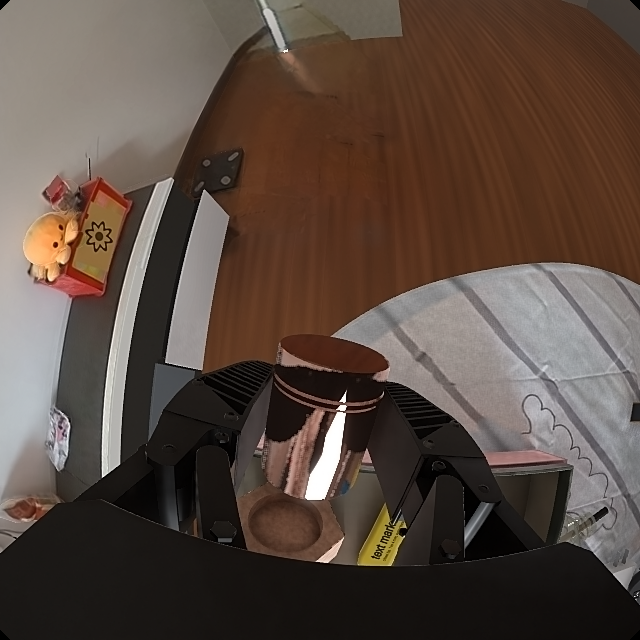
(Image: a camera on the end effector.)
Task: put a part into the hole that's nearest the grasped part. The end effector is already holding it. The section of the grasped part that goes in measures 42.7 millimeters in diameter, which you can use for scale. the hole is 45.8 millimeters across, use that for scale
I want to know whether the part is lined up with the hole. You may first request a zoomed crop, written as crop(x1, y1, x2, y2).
crop(140, 270, 510, 640)
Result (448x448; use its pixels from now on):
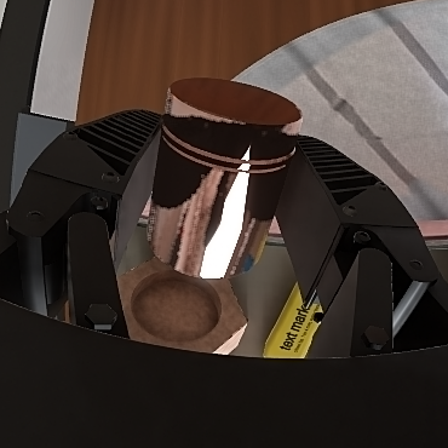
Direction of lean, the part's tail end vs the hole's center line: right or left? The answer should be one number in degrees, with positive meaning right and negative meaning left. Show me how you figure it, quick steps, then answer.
Leading end at x=204, y=240
50 mm back along its center line: x=232, y=117
If it were straight, that would be at x=226, y=126
The difference has a component of 5.8 px right
At about 3.27 px/mm, that's 5.8 / 3.27 = 1.8 mm
Its tail end leans asin(1.8 / 50) = 2° that way, so its leading end points left
So: 2
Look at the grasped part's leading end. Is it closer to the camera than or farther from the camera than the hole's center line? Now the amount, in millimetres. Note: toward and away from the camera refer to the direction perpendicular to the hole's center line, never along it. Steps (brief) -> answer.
Leading end at x=204, y=240, hole at x=176, y=304
Gap along the axis ≈ 64.7 mm
Pushed straight in, it lands at x=187, y=324
Its miss has a component of 18.1 px closer to the camera
Scale that way ≈ 1.61 px/mm
Offset = 18.1 / 1.61 = 11.2 mm
So: 11.2 mm closer
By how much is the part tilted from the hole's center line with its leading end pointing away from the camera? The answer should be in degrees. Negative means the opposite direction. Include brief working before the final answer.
If it were straight, the part would be seen about 43° from end-on
It's seen about 52° from end-on
Its tail end leans 52 - 43 = 9° farther from the camera, so its leading end points closer to the camera
So: -9
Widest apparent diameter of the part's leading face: 116 px
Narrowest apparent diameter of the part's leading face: 70 px
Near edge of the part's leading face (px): x=199, y=279
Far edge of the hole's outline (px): x=182, y=270
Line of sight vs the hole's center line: 33 degrees
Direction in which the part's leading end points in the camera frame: [-0.19, 0.96, 0.19]
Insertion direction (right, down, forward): [-0.15, 0.93, 0.33]
